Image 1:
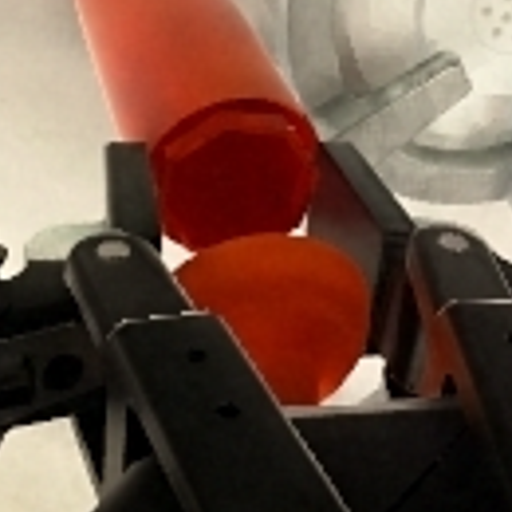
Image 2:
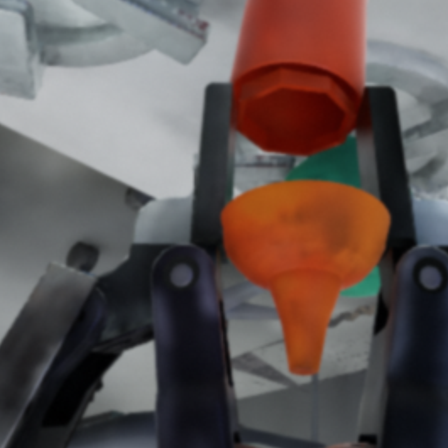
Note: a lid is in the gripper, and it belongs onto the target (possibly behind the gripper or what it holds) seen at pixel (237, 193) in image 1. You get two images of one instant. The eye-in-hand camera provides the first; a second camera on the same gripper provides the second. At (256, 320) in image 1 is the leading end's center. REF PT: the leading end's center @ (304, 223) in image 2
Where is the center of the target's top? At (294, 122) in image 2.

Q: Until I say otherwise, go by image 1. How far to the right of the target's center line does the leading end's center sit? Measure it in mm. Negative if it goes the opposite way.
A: -3
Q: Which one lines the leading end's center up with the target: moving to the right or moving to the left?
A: right
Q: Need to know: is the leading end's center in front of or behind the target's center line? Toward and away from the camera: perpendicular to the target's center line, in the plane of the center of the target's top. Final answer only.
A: behind
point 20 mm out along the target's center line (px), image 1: (262, 267)
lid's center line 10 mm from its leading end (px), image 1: (266, 368)
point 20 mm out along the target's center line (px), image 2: (292, 194)
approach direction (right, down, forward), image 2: [0.04, -0.78, 0.63]
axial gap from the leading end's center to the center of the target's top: 29 mm
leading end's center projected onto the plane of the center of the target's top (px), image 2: (305, 115)
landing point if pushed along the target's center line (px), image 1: (222, 208)
